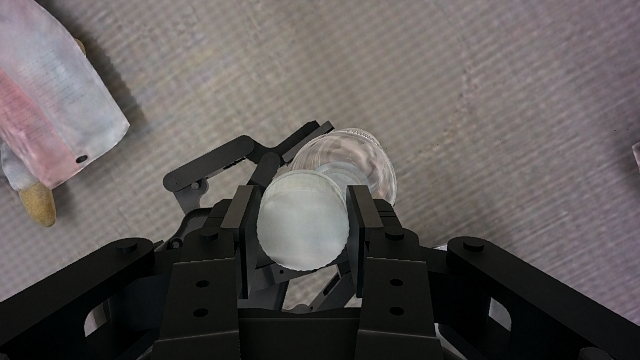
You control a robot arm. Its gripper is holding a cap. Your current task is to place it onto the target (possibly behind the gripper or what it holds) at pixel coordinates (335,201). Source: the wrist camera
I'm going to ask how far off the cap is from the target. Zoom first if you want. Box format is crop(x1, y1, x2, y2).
crop(220, 110, 400, 290)
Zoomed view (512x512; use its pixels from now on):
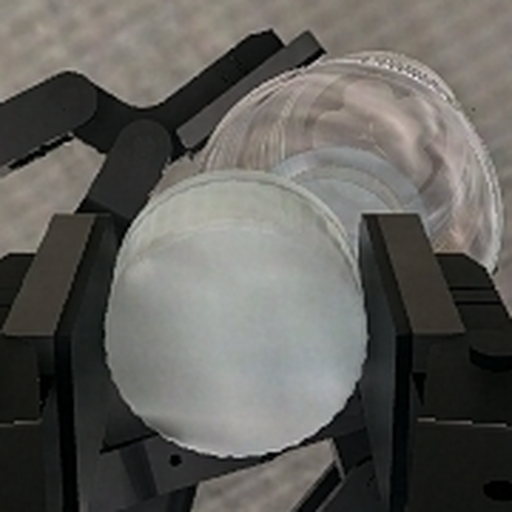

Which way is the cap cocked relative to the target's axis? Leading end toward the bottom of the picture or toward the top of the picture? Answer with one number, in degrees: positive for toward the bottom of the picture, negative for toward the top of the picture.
-12

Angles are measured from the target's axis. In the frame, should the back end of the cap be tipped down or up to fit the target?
up

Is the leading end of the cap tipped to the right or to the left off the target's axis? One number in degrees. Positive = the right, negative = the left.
-6

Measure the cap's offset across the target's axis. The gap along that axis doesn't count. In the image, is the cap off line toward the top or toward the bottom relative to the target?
Toward the top

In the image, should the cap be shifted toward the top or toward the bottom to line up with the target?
Toward the bottom
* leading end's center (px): [237, 287]
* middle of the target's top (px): [327, 260]
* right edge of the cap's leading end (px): [361, 284]
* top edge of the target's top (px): [327, 176]
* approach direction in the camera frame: [0.10, -0.13, 0.99]
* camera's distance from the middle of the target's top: 19.4 cm
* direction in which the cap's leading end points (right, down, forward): [-0.01, -0.33, 0.94]

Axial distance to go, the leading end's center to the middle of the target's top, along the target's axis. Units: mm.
Hard to tell from nearly end-on: probably 29 to 50 mm. A look from the side would settle it.
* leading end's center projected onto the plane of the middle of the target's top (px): [267, 242]
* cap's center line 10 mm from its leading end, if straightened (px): [225, 304]
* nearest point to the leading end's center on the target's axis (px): [309, 309]
